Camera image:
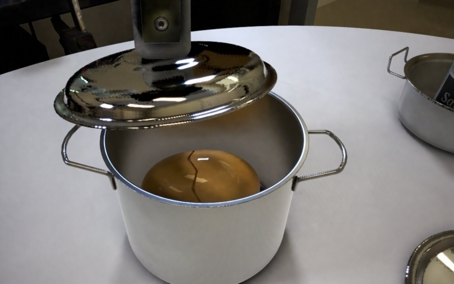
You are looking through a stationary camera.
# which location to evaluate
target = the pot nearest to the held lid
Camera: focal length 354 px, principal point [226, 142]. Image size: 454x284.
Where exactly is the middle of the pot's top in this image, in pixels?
[206, 127]
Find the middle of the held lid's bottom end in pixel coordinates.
[168, 81]
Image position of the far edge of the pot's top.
[200, 75]
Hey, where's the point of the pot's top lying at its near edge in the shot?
[214, 207]
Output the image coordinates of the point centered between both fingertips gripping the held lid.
[163, 50]
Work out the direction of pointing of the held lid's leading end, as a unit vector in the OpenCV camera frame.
[0.08, 0.88, 0.47]
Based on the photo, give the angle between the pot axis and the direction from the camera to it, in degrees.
52 deg
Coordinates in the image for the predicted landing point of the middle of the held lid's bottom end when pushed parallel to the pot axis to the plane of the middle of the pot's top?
[171, 116]
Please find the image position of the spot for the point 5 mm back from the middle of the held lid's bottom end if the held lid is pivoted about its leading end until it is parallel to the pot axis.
[167, 71]
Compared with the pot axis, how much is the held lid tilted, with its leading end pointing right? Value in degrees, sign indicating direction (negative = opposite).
5
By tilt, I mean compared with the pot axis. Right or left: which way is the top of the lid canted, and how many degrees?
Left, 5 degrees
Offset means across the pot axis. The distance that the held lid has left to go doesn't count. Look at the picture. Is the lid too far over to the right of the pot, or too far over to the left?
left
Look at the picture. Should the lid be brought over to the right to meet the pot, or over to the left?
right
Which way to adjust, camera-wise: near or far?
Near.
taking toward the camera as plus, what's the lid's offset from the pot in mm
-9.2 mm
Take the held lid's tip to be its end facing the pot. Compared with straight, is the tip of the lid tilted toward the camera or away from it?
The tip is tilted 13° toward the camera.
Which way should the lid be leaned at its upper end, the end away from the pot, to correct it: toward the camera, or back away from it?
Toward the camera
